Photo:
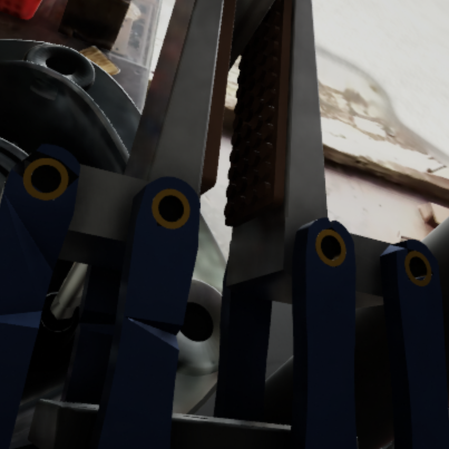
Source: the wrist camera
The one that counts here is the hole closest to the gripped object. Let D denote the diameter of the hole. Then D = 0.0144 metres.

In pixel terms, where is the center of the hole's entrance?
[58, 313]
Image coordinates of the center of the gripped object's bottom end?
[60, 311]
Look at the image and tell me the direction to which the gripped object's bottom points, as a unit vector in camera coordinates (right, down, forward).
[-0.43, 0.66, 0.62]
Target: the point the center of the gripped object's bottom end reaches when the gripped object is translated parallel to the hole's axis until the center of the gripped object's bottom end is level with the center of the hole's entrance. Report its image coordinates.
[59, 314]
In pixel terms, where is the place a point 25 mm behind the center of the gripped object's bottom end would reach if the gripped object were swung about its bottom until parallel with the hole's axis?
[77, 279]
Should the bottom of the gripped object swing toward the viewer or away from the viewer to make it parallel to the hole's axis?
Toward
